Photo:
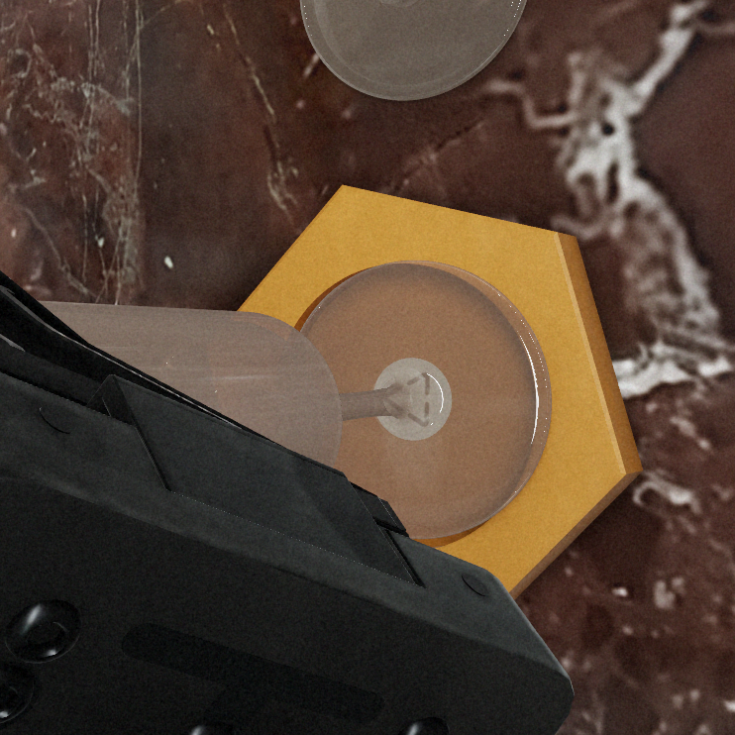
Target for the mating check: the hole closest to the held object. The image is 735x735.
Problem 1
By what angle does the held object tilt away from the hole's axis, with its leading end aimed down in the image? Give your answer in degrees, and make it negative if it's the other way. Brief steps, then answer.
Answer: Leading end at [414, 398]
50 mm back along its center line: [343, 407]
If it were straight, that would be at [324, 402]
The difference has a component of 5.4 px down in the image
At about 4.46 px/mm, that's 5.4 / 4.46 = 1.2 mm
Its tail end leans asin(1.2 / 50) = 1° that way, so its leading end points up in the image
Answer: -1
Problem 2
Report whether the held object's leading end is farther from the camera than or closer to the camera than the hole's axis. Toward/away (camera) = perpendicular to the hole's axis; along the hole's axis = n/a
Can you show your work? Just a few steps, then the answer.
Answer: Leading end at [414, 398], hole at [398, 406]
Gap along the axis ≈ 5.5 mm
Pushed straight in, it lands at [423, 398]
Its miss has a component of 25.1 px closer to the camera
Scale that way ≈ 3.56 px/mm
Offset = 25.1 / 3.56 = 7.1 mm
Answer: Closer
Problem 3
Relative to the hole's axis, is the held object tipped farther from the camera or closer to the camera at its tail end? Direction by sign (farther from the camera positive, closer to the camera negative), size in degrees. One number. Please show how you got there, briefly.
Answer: Leading end at [414, 398]
50 mm back along its center line: [343, 407]
If it were straight, that would be at [324, 402]
The difference has a component of 18.5 px closer to the camera
At about 3.97 px/mm, that's 18.5 / 3.97 = 4.7 mm
Its tail end leans asin(4.7 / 50) = 5° that way, so its leading end points farther from the camera
Answer: -5
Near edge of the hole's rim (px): [536, 400]
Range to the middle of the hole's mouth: 39.8 cm
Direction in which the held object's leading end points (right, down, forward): [0.43, 0.04, 0.90]
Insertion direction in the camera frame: [0.51, 0.05, 0.86]
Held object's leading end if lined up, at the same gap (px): [389, 406]
